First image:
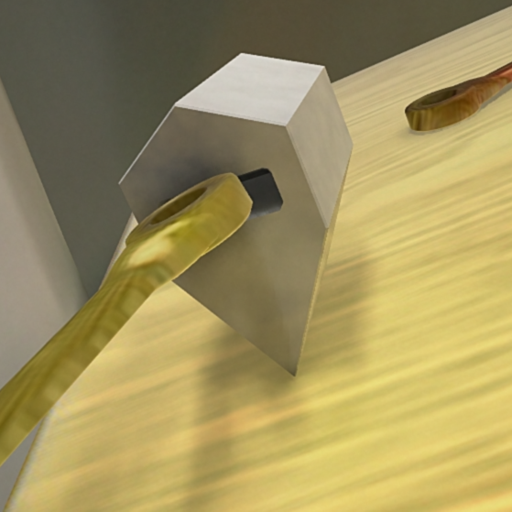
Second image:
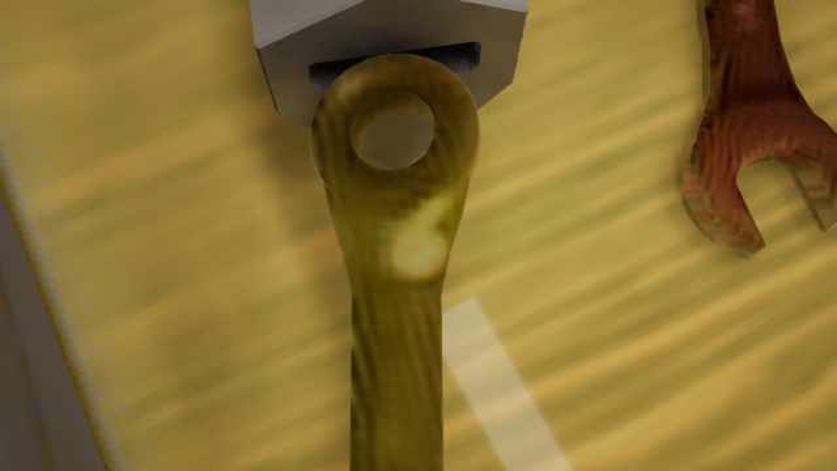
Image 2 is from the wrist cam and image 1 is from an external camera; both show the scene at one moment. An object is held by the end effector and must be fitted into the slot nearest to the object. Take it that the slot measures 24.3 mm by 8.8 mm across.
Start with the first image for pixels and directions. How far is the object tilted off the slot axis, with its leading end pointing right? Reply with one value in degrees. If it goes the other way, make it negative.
7
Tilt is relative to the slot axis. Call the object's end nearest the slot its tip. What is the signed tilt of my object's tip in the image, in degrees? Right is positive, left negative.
7°
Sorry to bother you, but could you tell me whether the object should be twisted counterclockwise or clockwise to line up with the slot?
Clockwise
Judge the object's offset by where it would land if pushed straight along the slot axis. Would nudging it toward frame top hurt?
Yes
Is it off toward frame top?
Yes
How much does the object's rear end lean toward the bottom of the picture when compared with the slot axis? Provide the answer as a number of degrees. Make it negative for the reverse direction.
4
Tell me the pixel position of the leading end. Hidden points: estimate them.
(214, 195)
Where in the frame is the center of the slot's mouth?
(218, 205)
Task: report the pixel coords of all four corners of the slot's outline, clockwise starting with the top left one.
(155, 203), (268, 165), (286, 208), (173, 241)
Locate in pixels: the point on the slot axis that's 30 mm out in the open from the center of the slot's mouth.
(165, 282)
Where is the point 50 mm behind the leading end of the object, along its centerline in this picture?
(62, 359)
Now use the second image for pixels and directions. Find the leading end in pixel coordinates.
(396, 61)
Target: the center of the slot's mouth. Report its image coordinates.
(395, 67)
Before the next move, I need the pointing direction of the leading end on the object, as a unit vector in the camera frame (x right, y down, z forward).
[-0.01, -0.96, 0.29]
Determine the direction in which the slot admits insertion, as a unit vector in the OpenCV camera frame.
[-0.15, -0.94, 0.30]
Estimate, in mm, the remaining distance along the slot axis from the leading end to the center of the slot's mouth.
0 mm
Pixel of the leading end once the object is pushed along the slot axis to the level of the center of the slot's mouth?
(395, 59)
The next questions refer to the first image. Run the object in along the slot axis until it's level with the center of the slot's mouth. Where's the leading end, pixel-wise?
(214, 195)
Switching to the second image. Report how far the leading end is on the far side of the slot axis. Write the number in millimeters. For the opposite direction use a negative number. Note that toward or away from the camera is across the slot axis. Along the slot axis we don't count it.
-2
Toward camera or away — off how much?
2 mm toward the camera.
